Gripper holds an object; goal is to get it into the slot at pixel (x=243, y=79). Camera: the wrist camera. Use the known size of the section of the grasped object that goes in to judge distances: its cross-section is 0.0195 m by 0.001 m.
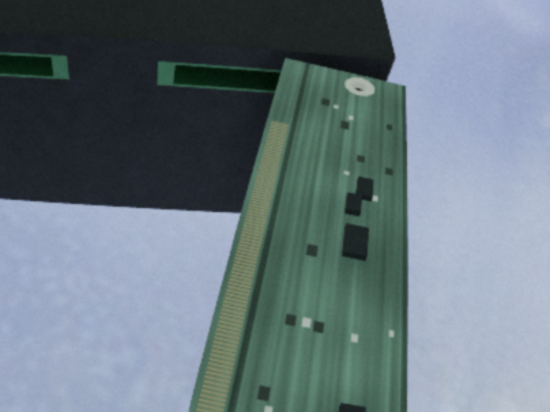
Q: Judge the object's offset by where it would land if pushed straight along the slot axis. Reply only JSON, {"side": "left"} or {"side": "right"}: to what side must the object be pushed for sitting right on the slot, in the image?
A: {"side": "left"}
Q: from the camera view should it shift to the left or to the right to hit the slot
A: to the left
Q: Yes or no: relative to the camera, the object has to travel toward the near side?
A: No
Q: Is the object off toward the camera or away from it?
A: toward
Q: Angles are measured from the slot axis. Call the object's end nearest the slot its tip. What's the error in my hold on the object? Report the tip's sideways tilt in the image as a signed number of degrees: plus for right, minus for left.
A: 10°
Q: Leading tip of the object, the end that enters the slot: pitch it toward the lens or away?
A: Toward the lens
